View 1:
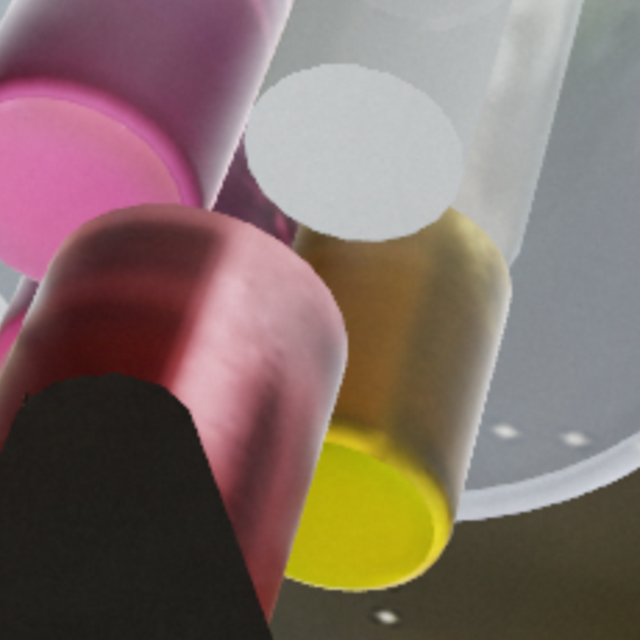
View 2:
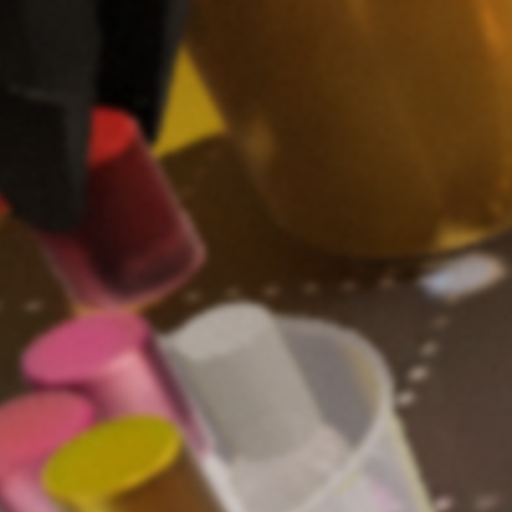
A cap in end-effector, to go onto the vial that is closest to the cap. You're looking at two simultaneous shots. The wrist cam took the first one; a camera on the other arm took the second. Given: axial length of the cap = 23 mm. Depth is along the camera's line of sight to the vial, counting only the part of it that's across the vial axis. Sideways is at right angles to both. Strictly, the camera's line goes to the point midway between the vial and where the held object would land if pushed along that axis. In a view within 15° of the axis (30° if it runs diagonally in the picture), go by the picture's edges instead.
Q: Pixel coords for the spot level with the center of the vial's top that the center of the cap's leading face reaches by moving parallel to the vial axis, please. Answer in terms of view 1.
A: (252, 171)
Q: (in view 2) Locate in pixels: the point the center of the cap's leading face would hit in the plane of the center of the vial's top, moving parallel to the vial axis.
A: (175, 340)
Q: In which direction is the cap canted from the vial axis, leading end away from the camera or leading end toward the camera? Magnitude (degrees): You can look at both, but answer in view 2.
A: 0 deg
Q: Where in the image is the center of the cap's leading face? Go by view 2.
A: (137, 272)
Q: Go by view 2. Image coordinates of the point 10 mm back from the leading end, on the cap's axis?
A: (106, 217)
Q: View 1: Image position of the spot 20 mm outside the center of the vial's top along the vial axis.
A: (267, 406)
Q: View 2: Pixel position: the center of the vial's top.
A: (222, 330)
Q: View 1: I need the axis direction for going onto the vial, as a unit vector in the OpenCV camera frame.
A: [0.30, -0.73, 0.62]
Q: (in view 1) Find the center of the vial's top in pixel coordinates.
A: (352, 156)
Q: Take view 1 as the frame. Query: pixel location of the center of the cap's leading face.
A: (193, 324)
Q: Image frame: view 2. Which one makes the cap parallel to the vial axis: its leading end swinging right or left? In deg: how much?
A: 0 deg
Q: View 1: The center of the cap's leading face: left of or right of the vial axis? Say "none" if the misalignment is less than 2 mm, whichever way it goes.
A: Left
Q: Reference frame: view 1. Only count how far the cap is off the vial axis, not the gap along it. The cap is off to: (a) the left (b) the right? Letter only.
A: a
